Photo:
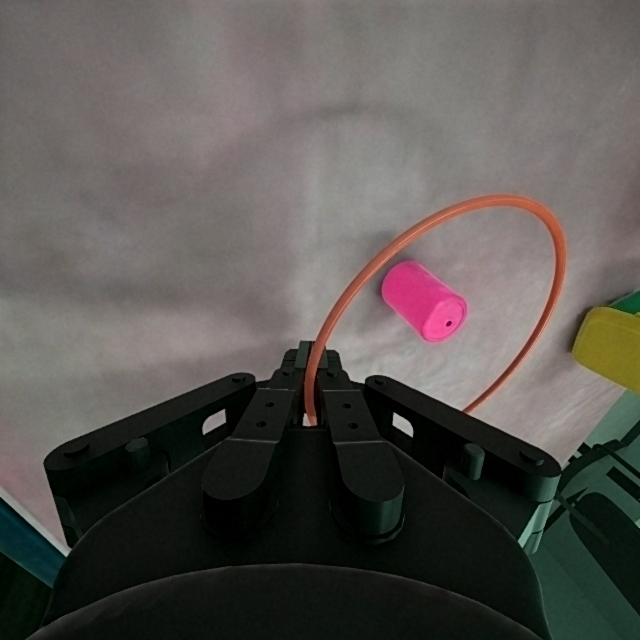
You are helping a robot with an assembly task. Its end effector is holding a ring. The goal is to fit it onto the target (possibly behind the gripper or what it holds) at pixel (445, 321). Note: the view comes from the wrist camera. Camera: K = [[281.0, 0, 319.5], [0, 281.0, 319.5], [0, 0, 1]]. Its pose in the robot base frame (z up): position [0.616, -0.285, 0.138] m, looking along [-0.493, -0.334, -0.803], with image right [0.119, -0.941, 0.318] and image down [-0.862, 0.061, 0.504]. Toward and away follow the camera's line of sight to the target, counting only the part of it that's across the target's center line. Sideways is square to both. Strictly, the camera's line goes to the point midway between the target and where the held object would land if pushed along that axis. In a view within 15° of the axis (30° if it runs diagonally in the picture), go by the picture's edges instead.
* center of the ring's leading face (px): (441, 351)
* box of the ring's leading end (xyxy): [303, 194, 559, 450]
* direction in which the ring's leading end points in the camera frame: [-0.37, -0.51, 0.78]

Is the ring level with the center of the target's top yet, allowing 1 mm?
no
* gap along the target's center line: 9.5 mm
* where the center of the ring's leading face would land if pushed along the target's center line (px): (429, 341)

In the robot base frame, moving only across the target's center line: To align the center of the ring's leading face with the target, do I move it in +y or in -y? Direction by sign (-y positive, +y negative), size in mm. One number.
5.6

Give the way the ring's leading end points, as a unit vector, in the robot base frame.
[0.01, 0.06, -1.00]

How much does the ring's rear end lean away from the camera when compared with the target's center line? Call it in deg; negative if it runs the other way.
3

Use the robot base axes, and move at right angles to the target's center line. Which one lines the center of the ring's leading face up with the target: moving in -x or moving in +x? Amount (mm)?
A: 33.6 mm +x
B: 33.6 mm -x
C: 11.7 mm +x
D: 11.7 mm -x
C

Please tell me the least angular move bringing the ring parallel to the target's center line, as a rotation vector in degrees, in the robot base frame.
[-3, 1, 0]

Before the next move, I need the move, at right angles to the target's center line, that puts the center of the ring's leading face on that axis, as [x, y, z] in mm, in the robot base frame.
[11.7, -5.6, 0.0]
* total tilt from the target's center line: 4°
